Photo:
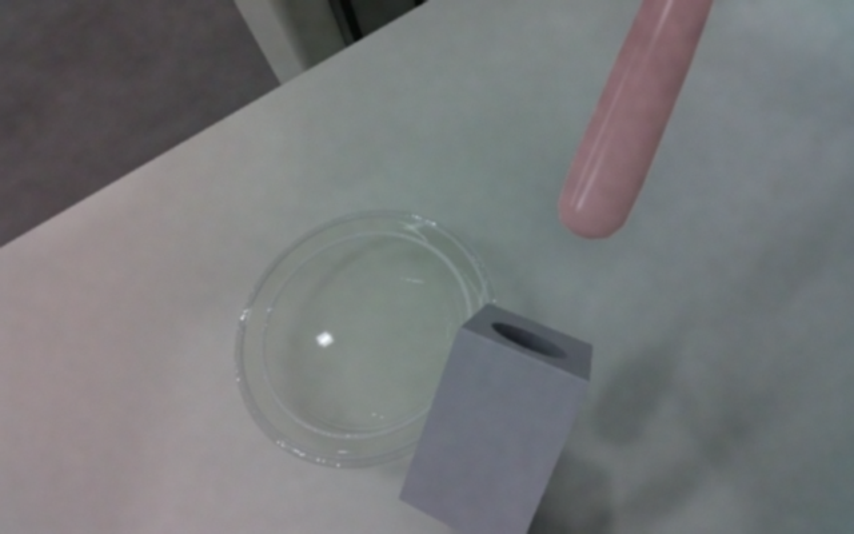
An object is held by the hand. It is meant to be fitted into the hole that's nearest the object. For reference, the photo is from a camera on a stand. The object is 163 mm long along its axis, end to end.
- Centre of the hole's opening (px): (528, 339)
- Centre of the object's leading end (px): (581, 236)
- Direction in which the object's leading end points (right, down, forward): [-0.38, 0.93, 0.02]
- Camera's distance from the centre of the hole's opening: 11.1 cm
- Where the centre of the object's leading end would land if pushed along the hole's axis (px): (541, 337)
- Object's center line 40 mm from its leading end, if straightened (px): (659, 38)
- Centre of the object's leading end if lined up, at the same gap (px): (569, 235)
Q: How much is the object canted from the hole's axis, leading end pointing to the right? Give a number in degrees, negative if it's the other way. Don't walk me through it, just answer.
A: -1
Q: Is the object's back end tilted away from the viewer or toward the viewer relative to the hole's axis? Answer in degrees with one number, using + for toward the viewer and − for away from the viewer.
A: -13
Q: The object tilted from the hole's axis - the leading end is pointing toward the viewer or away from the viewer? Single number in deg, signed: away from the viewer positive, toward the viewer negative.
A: -13
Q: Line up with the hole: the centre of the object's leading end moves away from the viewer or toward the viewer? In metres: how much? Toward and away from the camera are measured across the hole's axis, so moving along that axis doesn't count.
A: Toward, 0.0055 m
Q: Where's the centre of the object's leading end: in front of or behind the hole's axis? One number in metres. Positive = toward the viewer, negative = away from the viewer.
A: -0.0055
